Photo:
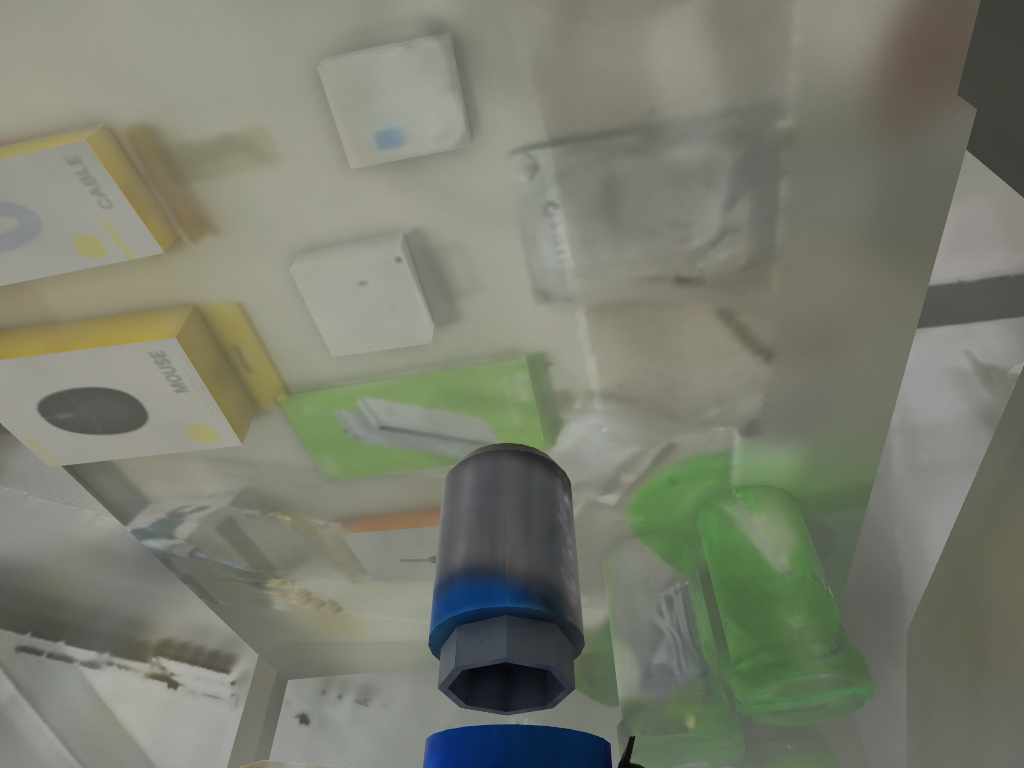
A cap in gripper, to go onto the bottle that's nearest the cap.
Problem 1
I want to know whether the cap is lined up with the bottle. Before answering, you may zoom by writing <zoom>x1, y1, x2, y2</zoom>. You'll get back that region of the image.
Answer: <zoom>380, 468, 680, 768</zoom>
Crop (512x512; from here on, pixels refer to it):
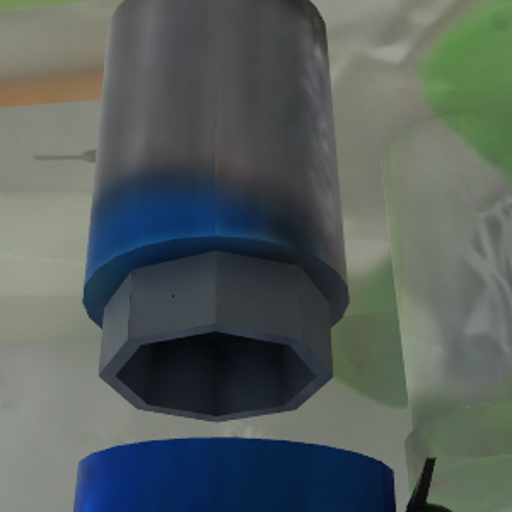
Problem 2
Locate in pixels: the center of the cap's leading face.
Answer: [235, 475]
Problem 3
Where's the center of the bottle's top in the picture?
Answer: [215, 377]
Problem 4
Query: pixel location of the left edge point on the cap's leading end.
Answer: [77, 471]
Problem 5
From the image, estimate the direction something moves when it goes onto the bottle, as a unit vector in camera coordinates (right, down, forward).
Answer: [0.00, -0.68, 0.73]
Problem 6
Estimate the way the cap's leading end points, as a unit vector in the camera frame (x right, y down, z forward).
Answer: [0.02, -0.77, 0.64]
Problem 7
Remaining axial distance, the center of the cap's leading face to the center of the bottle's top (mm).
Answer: 8.7 mm
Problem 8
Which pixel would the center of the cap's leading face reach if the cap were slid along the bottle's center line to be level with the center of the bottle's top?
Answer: [234, 367]
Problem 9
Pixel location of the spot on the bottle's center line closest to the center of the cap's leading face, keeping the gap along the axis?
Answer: [214, 484]
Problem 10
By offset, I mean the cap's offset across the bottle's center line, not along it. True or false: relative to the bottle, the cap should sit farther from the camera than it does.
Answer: True
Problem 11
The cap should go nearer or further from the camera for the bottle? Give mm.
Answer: Further, 2.1 mm.
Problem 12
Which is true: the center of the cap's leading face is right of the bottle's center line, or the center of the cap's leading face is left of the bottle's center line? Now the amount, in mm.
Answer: right, 1.7 mm
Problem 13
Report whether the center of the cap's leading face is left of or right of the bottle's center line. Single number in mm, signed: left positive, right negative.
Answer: -1.7
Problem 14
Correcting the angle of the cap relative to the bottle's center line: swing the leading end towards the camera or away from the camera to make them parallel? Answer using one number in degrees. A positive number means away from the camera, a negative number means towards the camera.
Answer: 7
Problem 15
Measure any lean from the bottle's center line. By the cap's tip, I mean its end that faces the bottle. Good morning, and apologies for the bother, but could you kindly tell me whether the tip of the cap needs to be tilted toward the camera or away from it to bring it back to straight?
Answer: Away
